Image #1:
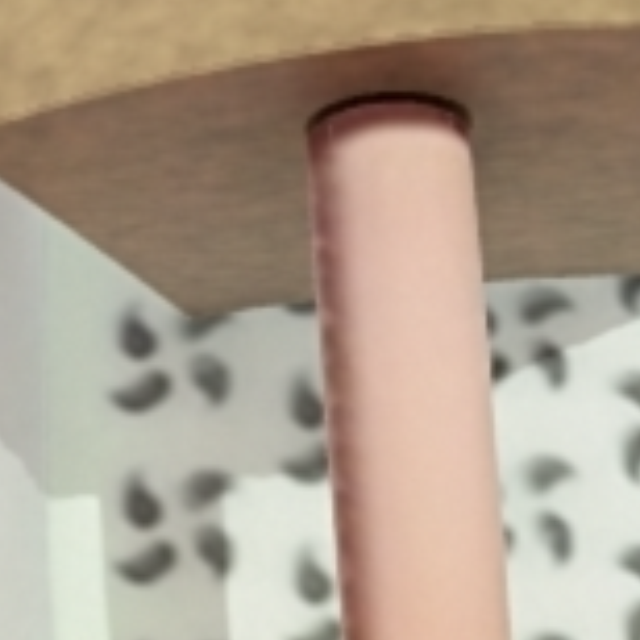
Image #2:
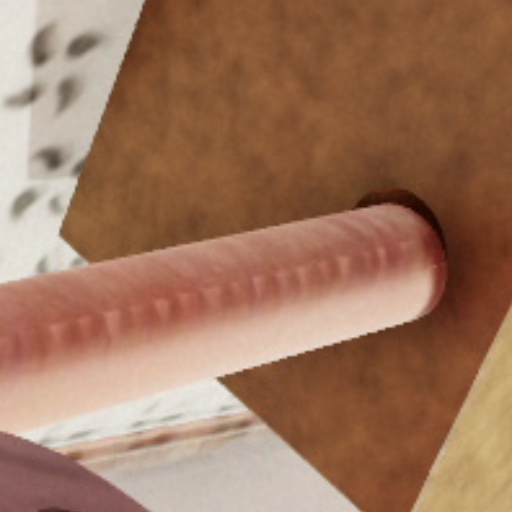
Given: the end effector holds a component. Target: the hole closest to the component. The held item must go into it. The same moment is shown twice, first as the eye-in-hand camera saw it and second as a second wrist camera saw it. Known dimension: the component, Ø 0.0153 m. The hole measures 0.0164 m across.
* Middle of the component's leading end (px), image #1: (386, 139)
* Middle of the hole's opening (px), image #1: (388, 125)
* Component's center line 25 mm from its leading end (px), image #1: (404, 360)
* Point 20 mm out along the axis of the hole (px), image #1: (398, 298)
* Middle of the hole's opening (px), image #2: (393, 248)
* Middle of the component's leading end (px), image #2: (394, 262)
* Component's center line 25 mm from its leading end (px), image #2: (278, 290)
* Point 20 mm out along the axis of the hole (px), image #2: (298, 261)
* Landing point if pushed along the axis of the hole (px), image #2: (407, 260)
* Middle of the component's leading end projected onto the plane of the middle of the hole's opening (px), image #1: (385, 115)

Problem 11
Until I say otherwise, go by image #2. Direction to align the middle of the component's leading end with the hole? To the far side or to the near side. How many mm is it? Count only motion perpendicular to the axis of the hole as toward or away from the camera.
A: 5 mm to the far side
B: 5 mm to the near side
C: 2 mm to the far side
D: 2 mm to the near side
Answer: C

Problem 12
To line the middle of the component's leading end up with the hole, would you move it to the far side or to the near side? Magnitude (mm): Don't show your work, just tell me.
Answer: 2 mm to the far side

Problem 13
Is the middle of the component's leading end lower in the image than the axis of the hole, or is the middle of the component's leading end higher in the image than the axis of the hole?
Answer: Lower

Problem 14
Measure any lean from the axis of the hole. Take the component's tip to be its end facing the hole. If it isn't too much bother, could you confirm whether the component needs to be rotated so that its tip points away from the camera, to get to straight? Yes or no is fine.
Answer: No

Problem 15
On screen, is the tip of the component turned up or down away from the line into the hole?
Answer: up

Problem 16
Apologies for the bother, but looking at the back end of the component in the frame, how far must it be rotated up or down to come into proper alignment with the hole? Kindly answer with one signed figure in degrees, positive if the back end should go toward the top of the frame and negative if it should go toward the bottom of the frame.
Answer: +3.4°

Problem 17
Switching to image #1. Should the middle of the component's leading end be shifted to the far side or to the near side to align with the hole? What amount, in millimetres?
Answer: 3 mm to the far side
